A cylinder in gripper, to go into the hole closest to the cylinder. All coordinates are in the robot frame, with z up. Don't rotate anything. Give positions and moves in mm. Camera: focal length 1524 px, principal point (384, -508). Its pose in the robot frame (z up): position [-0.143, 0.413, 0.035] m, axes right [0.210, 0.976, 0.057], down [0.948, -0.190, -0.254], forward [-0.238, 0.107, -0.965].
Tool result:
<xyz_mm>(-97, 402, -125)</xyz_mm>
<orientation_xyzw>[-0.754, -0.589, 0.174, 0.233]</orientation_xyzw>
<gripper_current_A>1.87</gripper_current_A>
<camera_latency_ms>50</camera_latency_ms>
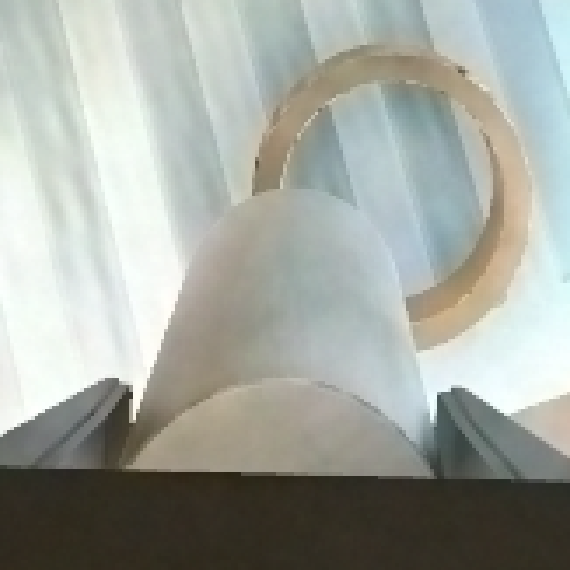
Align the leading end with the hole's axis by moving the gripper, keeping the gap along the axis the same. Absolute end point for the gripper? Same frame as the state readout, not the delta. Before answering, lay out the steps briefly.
Now at (-97, 402, -125)
Move by (-7, 16, 0)
x: -97 - 7 = -104
y: 402 + 16 = 418
z: -125 + 0 = -125
So: (-104, 418, -125)
